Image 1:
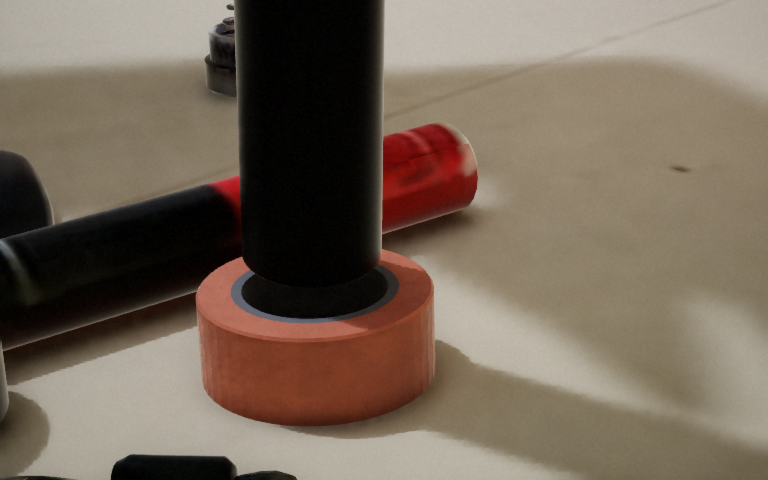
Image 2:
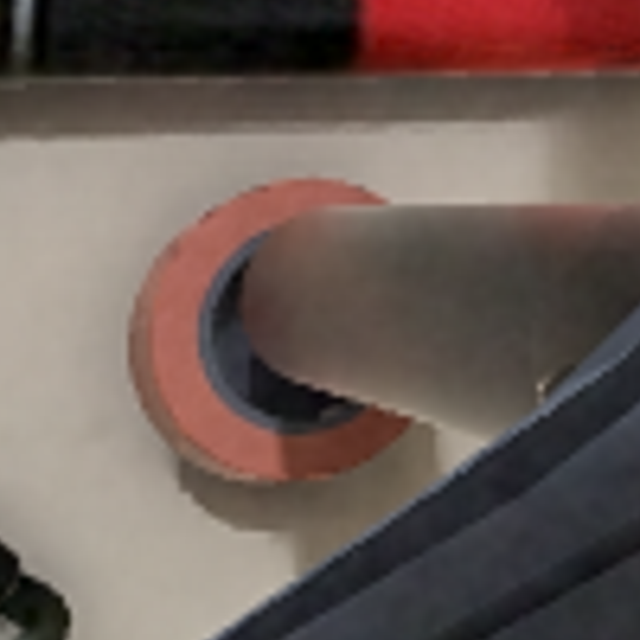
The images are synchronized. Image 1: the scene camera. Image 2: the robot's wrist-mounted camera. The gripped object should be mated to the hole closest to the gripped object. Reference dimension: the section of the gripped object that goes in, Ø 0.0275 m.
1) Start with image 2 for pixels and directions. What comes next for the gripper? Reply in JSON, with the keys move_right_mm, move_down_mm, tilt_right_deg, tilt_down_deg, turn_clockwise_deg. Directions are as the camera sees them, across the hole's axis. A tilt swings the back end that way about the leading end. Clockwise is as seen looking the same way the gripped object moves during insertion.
{"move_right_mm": -2.1, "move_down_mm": 4.7, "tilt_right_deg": 1, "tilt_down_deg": -6, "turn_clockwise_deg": 0}
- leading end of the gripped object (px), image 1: (312, 254)
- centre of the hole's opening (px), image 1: (314, 287)
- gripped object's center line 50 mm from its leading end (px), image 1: (309, 16)
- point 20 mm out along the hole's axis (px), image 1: (310, 192)
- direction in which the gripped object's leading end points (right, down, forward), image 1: [-0.01, 0.88, 0.48]
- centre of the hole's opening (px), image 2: (306, 326)
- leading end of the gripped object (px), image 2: (330, 294)
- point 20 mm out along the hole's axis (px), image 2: (340, 317)
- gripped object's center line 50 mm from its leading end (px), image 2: (416, 307)
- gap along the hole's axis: 5 mm
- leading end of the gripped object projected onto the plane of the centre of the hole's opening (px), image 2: (322, 296)
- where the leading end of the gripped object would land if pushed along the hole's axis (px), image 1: (313, 277)
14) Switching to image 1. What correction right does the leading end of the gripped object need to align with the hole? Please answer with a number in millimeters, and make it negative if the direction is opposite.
0
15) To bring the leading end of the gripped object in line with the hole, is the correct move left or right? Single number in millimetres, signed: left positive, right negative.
0
